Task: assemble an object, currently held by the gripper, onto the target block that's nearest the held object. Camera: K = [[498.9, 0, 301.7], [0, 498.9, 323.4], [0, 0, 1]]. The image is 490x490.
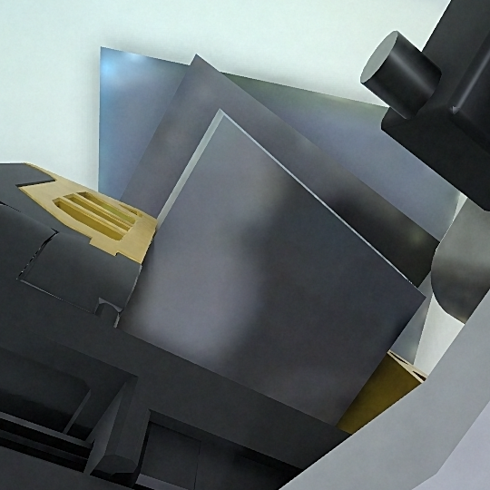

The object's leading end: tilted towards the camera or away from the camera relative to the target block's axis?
towards
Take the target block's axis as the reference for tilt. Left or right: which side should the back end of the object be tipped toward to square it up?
Left
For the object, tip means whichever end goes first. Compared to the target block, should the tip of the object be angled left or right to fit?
Right.
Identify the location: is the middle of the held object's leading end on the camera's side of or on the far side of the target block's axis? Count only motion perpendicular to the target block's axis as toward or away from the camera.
far side
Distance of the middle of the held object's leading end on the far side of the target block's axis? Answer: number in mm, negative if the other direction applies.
8.7
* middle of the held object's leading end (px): x=256, y=296
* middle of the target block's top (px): x=271, y=257
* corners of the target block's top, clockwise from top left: x=196, y=53, x=455, y=244, x=328, y=410, x=75, y=272
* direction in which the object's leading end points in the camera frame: [-0.18, -0.44, 0.88]
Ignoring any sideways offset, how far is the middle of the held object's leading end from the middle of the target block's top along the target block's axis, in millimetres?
Unclear when looking along the axis: roughly 0 to 11 mm. A look from the side would help.
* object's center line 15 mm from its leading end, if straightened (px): x=258, y=313
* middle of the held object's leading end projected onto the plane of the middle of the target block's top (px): x=255, y=288
